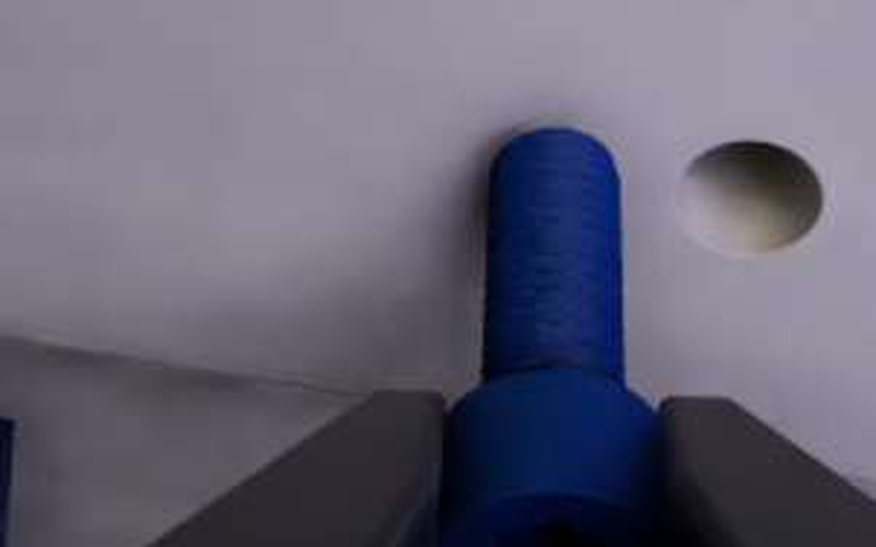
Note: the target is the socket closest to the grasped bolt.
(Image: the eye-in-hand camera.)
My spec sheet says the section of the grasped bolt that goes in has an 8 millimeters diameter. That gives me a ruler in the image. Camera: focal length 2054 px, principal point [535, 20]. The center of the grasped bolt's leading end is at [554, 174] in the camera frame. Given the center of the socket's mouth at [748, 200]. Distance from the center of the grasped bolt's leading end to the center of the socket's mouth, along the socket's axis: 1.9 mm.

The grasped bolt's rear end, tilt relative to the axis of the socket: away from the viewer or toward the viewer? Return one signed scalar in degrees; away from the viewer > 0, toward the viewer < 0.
7

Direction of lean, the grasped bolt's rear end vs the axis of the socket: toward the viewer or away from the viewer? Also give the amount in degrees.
away, 7°

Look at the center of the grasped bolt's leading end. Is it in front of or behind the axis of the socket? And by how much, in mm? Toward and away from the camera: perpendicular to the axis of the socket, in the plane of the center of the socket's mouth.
in front, 2.6 mm

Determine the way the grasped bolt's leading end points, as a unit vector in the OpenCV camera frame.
[0.01, -0.65, 0.76]

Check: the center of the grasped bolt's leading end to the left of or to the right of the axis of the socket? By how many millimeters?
left, 12.1 mm

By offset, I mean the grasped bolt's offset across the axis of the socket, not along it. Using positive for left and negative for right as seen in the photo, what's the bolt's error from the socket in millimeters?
+12.1 mm

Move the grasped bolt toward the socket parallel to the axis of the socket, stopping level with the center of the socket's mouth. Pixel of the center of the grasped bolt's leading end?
[557, 155]

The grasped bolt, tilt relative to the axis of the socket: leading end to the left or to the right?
left

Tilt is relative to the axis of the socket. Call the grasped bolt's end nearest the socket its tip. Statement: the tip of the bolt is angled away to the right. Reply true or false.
false

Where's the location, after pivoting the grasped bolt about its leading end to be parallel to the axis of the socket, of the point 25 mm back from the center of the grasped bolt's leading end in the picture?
[518, 472]

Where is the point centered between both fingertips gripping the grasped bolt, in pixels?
[573, 448]

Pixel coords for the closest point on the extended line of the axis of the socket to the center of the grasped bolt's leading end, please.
[748, 219]

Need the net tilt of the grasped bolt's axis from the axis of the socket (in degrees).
8°
